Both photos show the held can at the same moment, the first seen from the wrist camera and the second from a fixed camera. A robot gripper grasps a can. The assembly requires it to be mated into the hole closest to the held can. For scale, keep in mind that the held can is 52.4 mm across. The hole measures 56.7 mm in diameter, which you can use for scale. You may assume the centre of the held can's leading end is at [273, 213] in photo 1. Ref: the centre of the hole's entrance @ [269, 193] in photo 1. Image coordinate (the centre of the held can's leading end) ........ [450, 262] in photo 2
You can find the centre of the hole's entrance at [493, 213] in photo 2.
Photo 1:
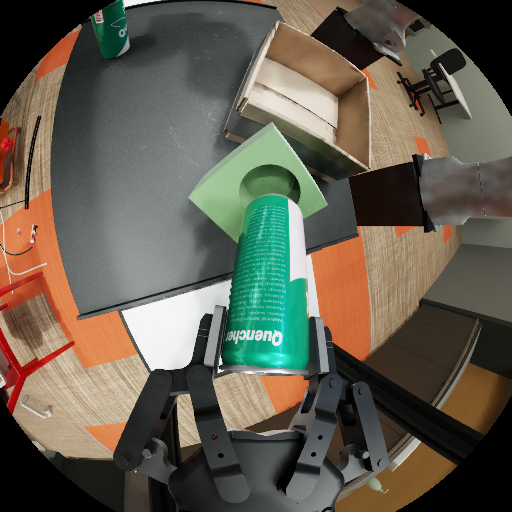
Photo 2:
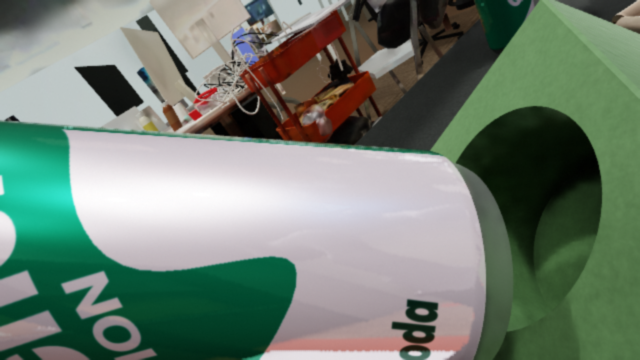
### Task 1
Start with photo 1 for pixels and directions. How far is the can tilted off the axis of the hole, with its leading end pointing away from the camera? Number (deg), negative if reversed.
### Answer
-11

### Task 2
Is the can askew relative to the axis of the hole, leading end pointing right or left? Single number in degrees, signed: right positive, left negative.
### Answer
4

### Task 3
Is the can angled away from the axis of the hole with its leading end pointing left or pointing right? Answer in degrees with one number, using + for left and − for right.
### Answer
-4

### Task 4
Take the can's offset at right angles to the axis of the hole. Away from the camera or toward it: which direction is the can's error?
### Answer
Away from the camera.

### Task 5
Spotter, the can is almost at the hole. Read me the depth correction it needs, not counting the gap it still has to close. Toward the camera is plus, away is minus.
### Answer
+15 mm
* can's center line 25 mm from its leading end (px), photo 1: [272, 233]
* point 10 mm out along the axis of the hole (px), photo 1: [270, 198]
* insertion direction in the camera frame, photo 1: [0.04, -0.68, 0.73]
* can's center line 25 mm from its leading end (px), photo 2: [347, 259]
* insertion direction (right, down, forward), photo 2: [0.95, 0.26, 0.16]
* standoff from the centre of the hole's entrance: 11 mm
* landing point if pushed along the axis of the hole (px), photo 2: [490, 272]
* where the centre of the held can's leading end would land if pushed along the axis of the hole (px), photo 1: [272, 207]

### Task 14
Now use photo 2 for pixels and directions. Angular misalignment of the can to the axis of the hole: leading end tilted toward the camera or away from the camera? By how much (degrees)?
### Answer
2 degrees toward

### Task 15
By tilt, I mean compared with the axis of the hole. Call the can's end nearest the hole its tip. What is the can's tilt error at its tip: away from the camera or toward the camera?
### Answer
The tip is off by 2° toward the camera.
